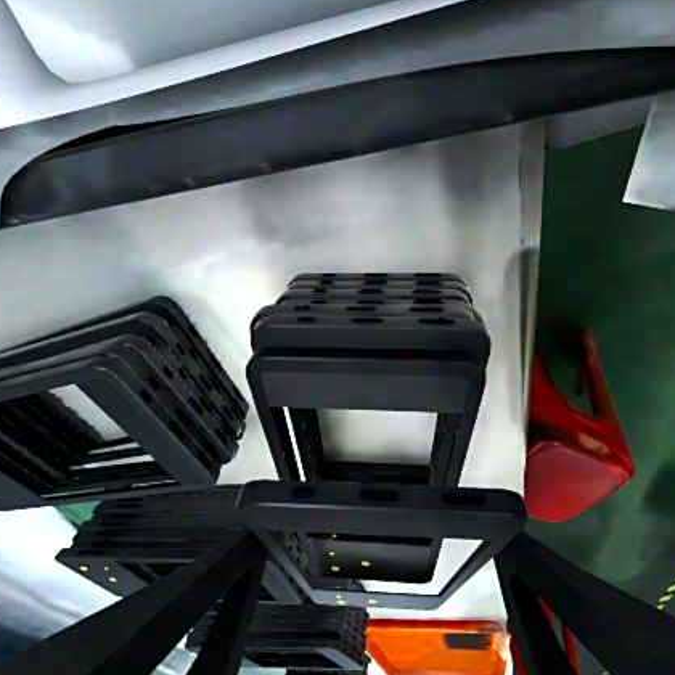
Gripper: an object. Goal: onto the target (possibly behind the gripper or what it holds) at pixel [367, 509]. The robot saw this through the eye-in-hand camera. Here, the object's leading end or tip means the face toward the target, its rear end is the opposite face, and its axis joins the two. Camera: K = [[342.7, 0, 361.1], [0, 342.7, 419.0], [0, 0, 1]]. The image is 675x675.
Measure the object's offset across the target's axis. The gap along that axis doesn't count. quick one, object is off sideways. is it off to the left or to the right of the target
to the right
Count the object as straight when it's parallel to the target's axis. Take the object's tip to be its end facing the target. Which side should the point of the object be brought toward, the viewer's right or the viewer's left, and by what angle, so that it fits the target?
The viewer's right, 2°
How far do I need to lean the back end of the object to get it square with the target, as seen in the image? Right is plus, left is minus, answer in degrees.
-2°
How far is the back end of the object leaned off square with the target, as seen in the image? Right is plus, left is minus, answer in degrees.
2°
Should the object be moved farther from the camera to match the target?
No
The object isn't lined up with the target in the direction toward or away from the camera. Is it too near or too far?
Too far
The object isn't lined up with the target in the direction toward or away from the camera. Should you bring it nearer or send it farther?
Nearer
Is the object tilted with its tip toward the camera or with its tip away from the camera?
It's tilted 10° with its tip toward the camera.
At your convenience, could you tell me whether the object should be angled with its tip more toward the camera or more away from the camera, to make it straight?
Away
